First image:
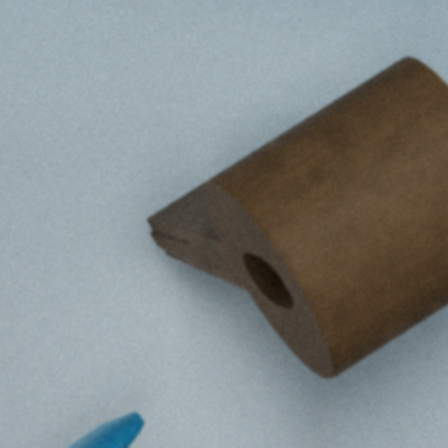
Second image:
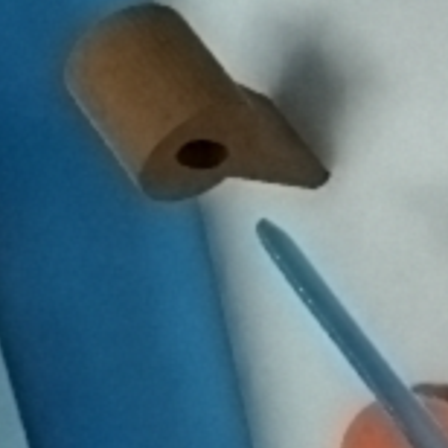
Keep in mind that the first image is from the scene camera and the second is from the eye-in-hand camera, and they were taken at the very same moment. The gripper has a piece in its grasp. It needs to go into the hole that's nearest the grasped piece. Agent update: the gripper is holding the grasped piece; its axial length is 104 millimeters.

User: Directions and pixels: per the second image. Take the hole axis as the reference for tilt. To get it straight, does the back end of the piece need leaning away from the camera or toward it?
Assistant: Away from the camera
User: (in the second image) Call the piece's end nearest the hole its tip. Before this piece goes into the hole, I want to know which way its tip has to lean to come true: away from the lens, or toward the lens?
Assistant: Toward the lens
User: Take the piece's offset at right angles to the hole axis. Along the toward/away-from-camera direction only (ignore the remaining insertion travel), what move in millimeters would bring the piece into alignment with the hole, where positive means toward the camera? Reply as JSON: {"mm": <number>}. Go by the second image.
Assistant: {"mm": -8}
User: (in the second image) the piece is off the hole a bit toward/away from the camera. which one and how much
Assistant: toward, 8 mm
